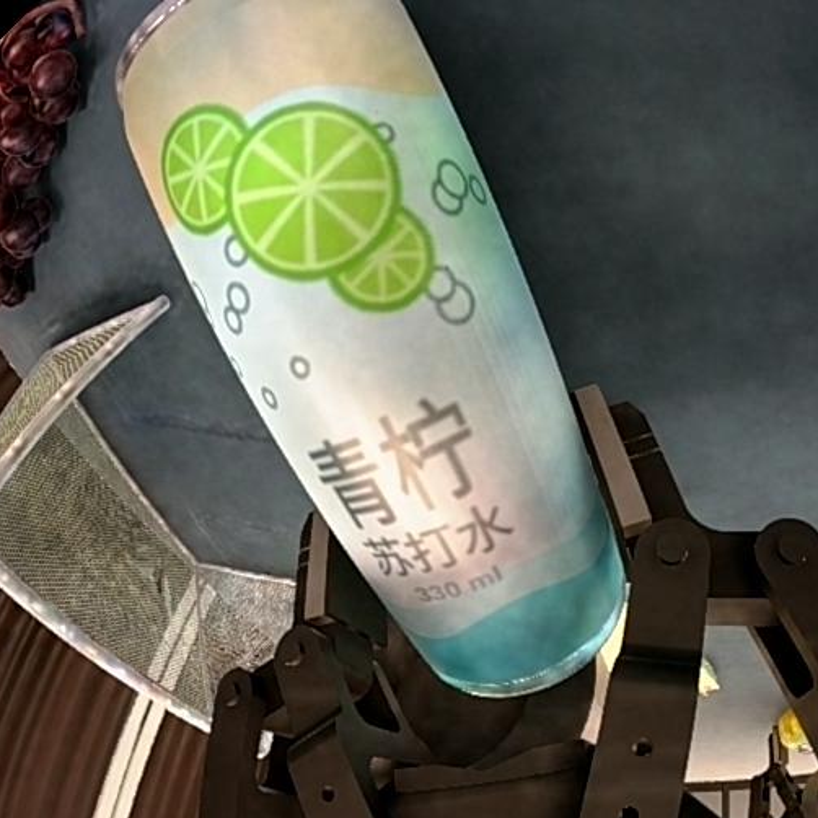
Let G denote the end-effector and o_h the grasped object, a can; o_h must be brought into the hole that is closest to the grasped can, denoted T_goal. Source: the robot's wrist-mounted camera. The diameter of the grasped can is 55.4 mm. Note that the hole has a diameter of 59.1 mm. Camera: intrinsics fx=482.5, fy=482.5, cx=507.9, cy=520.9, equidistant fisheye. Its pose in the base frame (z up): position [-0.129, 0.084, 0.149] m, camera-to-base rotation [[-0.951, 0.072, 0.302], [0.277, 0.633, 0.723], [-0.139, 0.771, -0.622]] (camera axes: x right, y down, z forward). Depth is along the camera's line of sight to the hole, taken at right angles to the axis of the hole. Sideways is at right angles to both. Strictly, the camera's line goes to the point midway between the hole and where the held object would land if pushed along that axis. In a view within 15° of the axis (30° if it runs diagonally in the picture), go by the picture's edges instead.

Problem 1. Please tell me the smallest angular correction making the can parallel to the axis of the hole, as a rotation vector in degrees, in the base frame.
[-13, -1, -4]
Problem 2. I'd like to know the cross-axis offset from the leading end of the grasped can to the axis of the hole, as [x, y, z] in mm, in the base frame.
[27.8, 1.6, 15.2]
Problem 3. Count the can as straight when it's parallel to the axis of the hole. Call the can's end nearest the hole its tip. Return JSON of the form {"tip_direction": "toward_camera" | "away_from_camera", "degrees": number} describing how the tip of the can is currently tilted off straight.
{"tip_direction": "toward_camera", "degrees": 12}
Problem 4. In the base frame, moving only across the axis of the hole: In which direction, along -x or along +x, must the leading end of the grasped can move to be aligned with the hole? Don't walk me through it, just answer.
+x
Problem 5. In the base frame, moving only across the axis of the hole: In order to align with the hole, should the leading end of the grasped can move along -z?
no
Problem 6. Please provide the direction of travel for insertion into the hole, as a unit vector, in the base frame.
[-0.06, 1.00, 0.00]
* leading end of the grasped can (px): (523, 610)
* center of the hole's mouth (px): (433, 675)
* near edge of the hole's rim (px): (492, 751)
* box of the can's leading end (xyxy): [429, 542, 626, 699]
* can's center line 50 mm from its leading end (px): (440, 445)
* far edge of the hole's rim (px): (388, 615)
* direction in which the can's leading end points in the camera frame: [0.36, 0.78, 0.52]
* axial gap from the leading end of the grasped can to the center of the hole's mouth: 9 mm
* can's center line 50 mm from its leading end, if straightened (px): (440, 476)
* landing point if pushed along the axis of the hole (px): (533, 626)
